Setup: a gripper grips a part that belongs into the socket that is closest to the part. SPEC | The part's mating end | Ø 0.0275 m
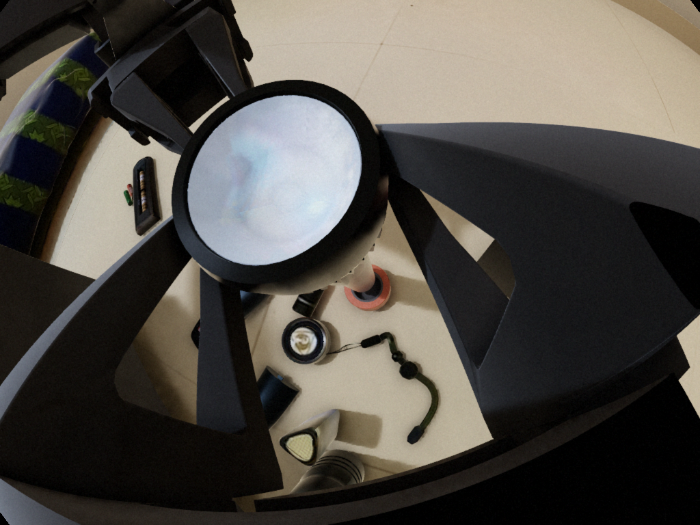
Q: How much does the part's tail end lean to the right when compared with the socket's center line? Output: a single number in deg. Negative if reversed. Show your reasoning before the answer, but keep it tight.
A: Leading end at (361, 278)
50 mm back along its center line: (356, 273)
If it were straight, that would be at (353, 265)
The difference has a component of 3.7 px to the right
At about 1.18 px/mm, that's 3.7 / 1.18 = 3.1 mm
Its tail end leans asin(3.1 / 50) = 4° that way, so its leading end points to the left
Answer: 4
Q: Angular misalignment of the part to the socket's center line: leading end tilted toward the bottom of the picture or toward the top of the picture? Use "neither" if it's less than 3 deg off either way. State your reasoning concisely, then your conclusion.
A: Leading end at (361, 278)
50 mm back along its center line: (356, 273)
If it were straight, that would be at (353, 265)
The difference has a component of 8.3 px toward the bottom of the picture
At about 1.16 px/mm, that's 8.3 / 1.16 = 7.2 mm
Its tail end leans asin(7.2 / 50) = 8° that way, so its leading end points toward the top of the picture
Answer: up
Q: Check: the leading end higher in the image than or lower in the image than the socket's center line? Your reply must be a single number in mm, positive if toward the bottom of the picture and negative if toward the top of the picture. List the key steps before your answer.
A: Leading end at (361, 278), socket at (366, 286)
Gap along the axis ≈ 4.7 mm
Pushed straight in, it lands at (362, 279)
Its miss has a component of 6.7 px toward the top of the picture
Scale that way ≈ 0.97 px/mm
Offset = 6.7 / 0.97 = 6.9 mm
Answer: -6.9
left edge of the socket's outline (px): (352, 286)
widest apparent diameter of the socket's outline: 29 px
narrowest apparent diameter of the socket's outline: 28 px
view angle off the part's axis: 6 deg
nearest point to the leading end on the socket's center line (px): (366, 285)
